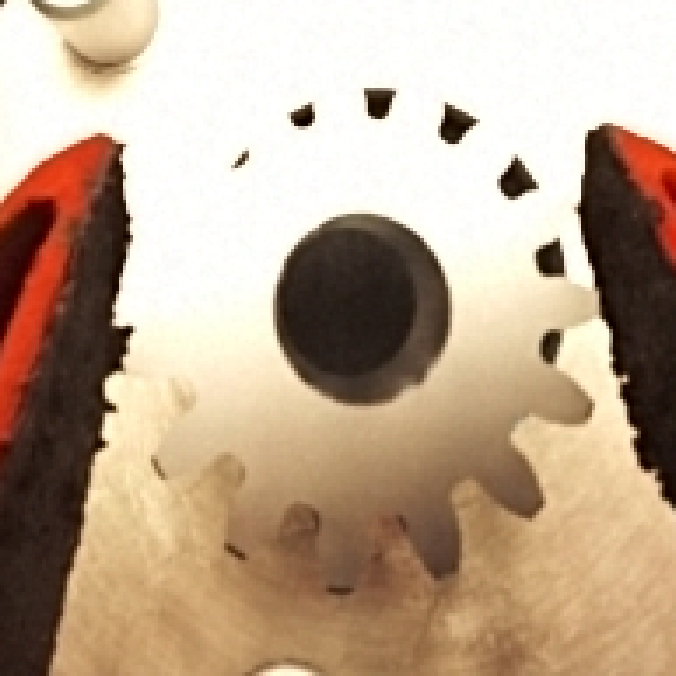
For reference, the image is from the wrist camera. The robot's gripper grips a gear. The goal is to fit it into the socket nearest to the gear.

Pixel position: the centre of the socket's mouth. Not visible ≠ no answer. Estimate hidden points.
(380, 270)

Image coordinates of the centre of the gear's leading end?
(347, 300)

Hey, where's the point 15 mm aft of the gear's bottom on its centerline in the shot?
(355, 302)

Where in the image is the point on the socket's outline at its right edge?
(567, 270)

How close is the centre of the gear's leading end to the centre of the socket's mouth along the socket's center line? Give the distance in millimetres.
Unclear when looking along the axis: probably 22 to 37 mm. A side view would settle it.

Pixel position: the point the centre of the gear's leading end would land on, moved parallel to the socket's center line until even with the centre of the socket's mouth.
(351, 301)

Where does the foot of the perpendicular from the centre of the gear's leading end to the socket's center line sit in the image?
(383, 263)

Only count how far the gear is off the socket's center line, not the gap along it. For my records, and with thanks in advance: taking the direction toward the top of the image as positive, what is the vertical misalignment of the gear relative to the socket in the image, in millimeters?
-4 mm

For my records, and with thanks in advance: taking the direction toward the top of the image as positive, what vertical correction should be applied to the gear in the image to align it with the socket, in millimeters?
+4 mm

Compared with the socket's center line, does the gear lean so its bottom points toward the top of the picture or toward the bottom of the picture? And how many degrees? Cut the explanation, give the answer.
up, 1°

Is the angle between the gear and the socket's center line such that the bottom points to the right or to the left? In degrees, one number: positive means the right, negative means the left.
-4

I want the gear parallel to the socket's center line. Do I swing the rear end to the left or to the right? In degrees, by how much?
left, 4°
